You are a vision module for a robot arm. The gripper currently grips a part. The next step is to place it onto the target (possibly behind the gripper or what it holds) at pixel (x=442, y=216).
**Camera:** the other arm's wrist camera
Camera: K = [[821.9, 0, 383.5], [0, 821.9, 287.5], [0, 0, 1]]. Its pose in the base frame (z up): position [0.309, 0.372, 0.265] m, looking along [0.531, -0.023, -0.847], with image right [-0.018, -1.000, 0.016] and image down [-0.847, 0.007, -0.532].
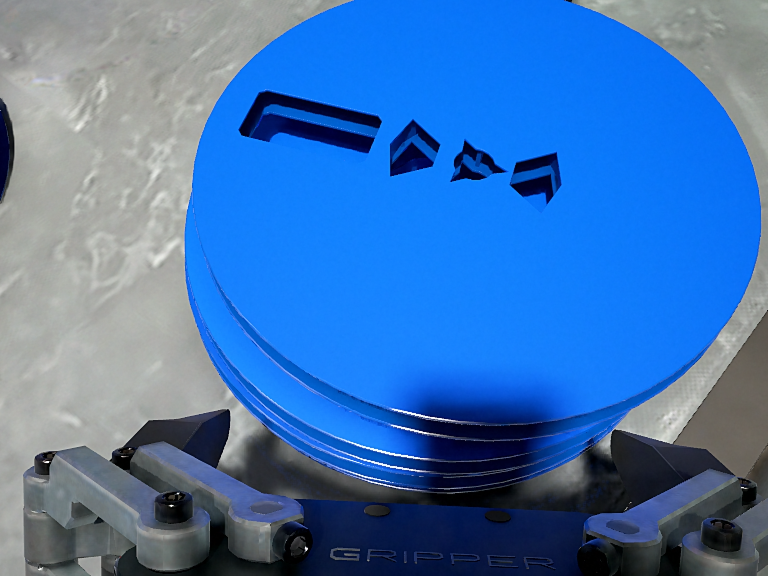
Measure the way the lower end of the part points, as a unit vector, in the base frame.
[-0.01, -0.01, -1.00]

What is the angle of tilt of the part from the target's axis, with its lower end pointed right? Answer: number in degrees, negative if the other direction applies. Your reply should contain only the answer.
0

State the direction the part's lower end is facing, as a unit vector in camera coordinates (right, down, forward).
[-0.01, 0.54, 0.84]

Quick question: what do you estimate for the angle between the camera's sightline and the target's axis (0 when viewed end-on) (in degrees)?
37

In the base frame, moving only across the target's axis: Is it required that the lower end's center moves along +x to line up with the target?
Yes

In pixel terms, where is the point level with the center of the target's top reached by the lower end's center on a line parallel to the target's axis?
[465, 218]

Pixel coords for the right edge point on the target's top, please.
[703, 252]

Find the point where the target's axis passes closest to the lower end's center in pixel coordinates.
[446, 184]

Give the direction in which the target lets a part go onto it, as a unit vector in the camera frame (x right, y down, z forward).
[-0.02, 0.53, 0.85]

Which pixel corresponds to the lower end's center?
[470, 187]

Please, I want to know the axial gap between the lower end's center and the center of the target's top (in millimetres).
17.1

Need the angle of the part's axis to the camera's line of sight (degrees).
40

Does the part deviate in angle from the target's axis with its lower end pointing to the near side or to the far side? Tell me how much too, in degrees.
1 degree to the near side

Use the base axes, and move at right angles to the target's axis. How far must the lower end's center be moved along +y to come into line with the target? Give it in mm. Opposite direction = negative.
8.0

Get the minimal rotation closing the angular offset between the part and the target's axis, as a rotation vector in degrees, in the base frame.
[0, -1, 0]
